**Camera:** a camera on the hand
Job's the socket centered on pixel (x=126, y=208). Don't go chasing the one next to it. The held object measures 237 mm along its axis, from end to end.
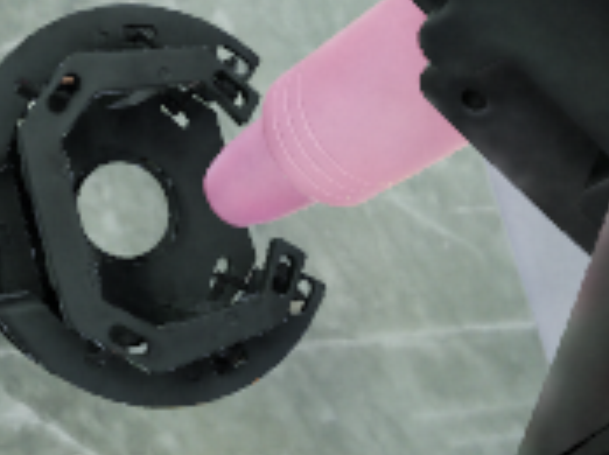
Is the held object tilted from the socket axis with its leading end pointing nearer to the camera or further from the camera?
Nearer

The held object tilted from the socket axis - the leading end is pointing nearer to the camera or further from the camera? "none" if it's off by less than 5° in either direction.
Nearer

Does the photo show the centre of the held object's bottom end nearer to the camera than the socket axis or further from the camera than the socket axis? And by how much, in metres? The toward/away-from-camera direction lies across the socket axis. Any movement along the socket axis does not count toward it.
Further, 0.0089 m

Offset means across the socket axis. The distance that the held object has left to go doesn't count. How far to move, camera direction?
8.9 mm toward the camera.

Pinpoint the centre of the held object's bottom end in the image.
(231, 194)

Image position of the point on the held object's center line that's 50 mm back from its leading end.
(364, 112)

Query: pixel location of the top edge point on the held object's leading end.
(219, 162)

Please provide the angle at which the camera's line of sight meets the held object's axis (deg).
40°

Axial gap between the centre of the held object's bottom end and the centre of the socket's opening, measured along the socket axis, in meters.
Hard to tell from this far: roughly 0.0420 to 0.0720 m. A closer look would help.

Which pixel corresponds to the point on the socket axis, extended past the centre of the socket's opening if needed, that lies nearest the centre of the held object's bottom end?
(196, 199)

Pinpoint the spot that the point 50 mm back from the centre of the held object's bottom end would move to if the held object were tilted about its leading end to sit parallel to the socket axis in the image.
(330, 179)

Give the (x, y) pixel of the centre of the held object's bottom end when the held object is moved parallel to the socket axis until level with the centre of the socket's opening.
(155, 205)
